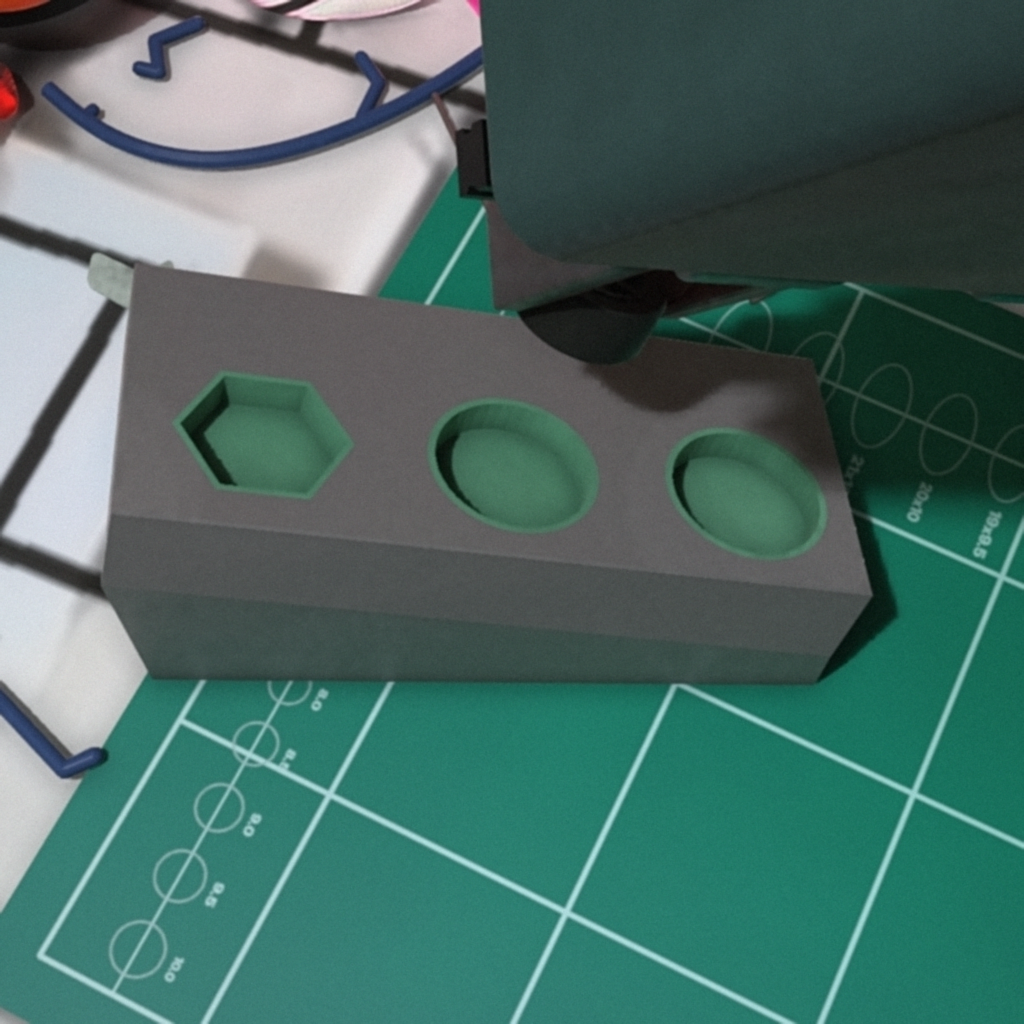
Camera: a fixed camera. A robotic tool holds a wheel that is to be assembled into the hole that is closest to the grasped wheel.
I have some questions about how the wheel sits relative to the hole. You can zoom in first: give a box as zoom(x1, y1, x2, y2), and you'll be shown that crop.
zoom(260, 160, 730, 630)
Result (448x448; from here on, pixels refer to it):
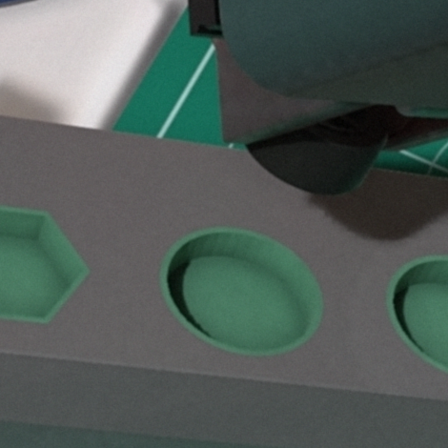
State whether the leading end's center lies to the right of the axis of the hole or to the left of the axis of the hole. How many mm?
Right, 0.5 mm
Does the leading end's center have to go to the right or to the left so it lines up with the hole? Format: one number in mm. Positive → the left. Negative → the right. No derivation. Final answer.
0.5
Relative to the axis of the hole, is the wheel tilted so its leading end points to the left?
Yes
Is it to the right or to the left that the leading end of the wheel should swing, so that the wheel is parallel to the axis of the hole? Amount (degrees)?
Right, 6.2°
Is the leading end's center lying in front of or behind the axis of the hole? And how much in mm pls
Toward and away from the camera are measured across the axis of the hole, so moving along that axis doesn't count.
Behind, 6.6 mm
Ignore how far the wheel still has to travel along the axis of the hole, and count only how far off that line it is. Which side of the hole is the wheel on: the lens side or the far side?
the far side
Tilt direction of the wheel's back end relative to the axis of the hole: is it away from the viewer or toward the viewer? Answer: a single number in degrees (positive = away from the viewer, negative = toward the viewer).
9.7
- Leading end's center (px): (300, 151)
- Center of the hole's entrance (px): (242, 289)
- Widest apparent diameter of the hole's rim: 154 px
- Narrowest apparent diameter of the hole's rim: 110 px
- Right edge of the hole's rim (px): (314, 318)
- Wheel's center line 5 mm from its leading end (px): (312, 129)
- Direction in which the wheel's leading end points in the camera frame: [-0.40, 0.69, 0.60]
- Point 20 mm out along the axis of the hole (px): (271, 216)
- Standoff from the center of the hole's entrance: 30.8 mm
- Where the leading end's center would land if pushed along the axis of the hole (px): (254, 267)
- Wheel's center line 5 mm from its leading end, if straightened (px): (308, 131)
